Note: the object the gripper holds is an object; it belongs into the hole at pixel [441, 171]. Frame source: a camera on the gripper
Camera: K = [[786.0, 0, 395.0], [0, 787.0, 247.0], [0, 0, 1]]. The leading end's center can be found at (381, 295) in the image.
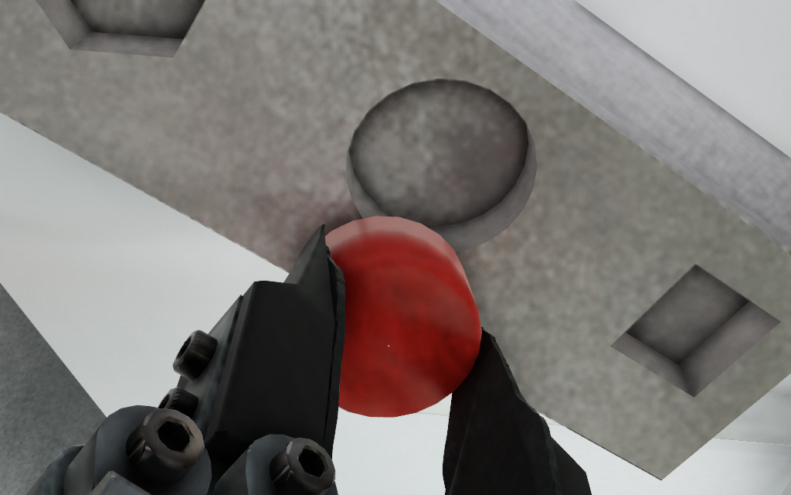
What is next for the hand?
Tilt the object's back end 5 degrees to the left and 6 degrees away from the viewer, pivoting on its leading end. Shift the object 11.2 mm to the right and 21.3 mm toward the viewer. Then guide it straight in.
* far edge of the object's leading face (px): (386, 368)
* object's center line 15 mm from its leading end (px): (387, 338)
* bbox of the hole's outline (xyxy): [345, 78, 537, 253]
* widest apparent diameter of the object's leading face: 172 px
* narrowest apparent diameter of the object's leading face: 151 px
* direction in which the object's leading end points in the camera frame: [-0.08, -0.41, 0.91]
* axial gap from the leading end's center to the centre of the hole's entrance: 6.3 mm
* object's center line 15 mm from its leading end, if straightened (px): (380, 346)
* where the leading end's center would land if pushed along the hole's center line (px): (382, 276)
